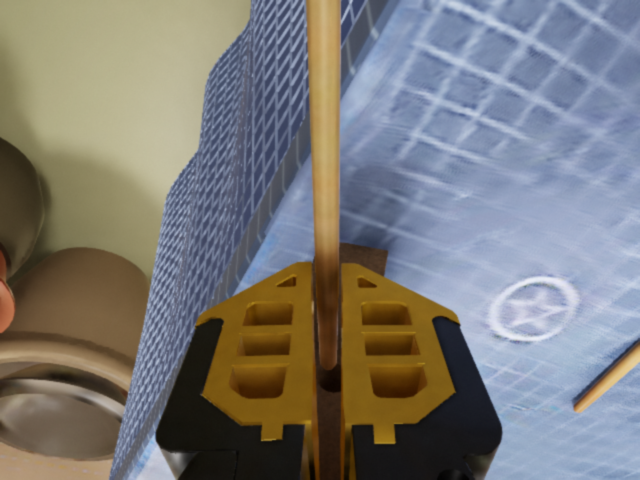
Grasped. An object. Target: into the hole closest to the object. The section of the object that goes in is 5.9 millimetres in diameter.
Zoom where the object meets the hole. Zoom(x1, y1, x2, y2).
zoom(260, 290, 390, 420)
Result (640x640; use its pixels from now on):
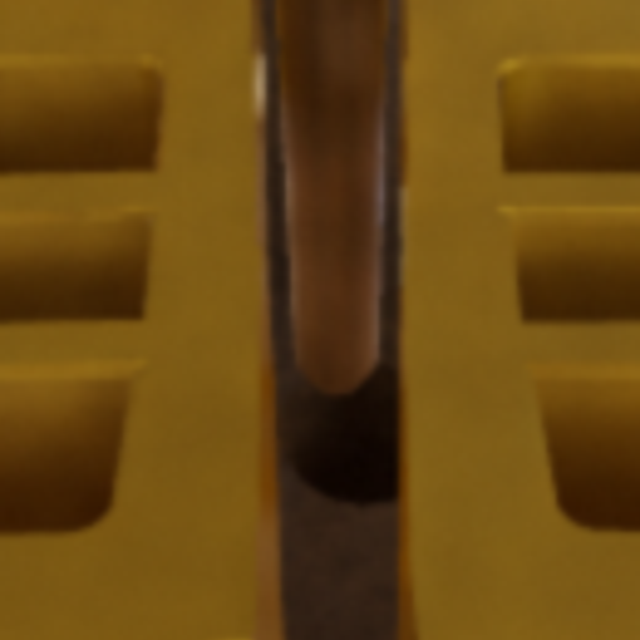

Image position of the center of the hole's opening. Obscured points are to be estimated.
x=361, y=431

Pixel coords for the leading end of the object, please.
x=336, y=377

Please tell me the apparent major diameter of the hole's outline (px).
164

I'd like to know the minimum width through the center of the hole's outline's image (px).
142

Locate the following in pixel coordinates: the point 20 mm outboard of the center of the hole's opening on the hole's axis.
x=384, y=250

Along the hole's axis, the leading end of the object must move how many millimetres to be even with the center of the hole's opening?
7 mm

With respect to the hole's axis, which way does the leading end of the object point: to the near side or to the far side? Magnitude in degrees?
9° to the near side

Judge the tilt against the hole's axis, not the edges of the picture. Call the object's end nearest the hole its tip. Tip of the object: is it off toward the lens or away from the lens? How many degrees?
Toward the lens, 9°
